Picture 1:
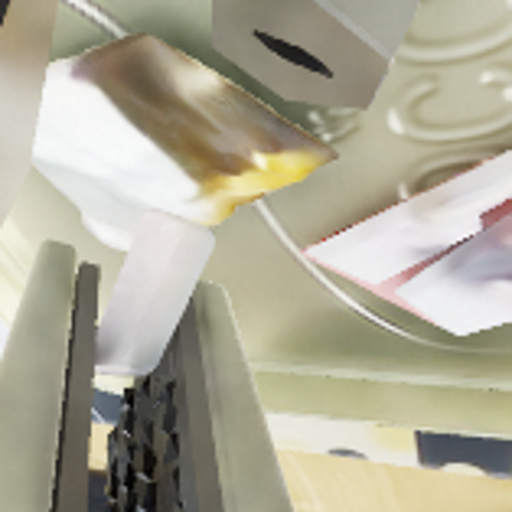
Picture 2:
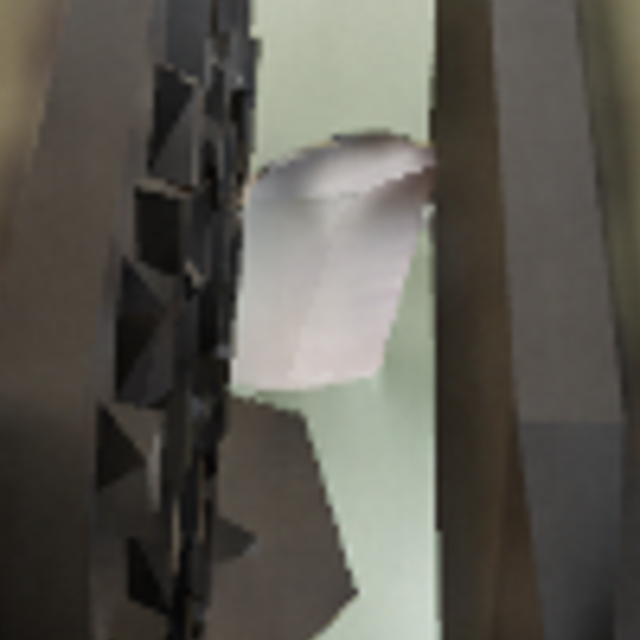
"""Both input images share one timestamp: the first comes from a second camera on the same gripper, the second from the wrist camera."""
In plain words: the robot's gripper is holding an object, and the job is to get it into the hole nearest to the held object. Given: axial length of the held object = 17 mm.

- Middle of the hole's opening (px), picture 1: x=293, y=54
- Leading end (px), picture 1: x=184, y=217
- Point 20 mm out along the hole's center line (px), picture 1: x=196, y=257
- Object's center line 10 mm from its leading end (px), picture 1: x=140, y=315
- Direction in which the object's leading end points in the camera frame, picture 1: [0.41, -0.89, -0.20]
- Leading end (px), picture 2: x=286, y=378
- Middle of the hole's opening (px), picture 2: x=173, y=541
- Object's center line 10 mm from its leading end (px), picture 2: x=324, y=248
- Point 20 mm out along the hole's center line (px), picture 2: x=253, y=435
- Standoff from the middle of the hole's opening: 16.5 mm
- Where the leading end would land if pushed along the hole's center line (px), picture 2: x=217, y=472
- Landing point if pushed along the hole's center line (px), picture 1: x=261, y=57

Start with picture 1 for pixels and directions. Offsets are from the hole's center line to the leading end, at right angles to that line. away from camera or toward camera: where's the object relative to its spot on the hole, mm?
away from camera, 3.2 mm

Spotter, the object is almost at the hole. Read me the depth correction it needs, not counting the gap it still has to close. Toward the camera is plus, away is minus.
+3.2 mm

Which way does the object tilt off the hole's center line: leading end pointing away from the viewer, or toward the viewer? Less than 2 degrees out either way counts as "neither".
Toward

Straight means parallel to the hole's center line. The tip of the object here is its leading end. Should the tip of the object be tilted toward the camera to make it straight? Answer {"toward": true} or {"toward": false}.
{"toward": false}

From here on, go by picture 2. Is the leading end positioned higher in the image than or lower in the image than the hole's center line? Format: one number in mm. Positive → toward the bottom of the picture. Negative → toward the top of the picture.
-3.5

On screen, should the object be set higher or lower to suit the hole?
lower
